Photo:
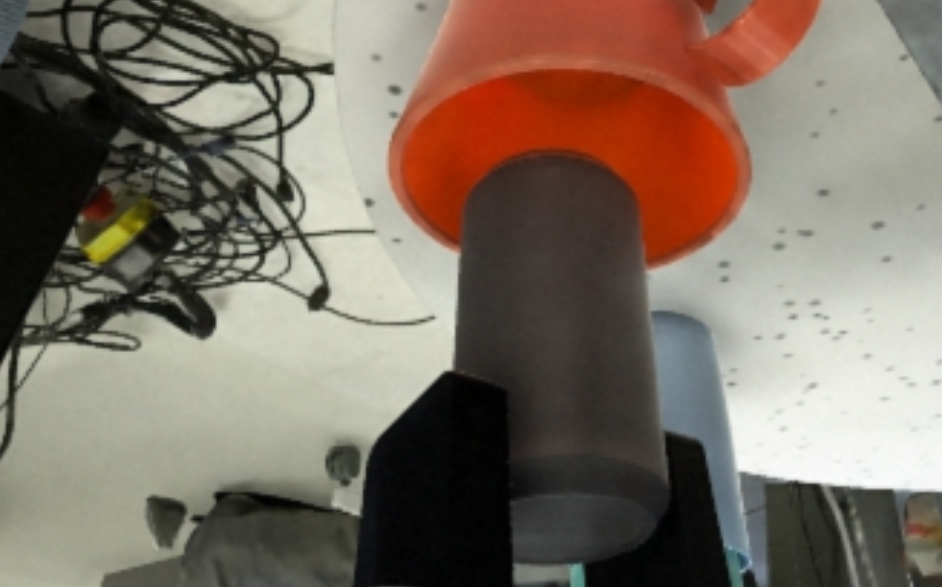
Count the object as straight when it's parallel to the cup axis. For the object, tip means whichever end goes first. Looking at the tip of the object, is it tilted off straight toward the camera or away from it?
Away
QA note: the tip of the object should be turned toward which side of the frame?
Right
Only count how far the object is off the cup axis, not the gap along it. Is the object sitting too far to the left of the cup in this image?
Yes
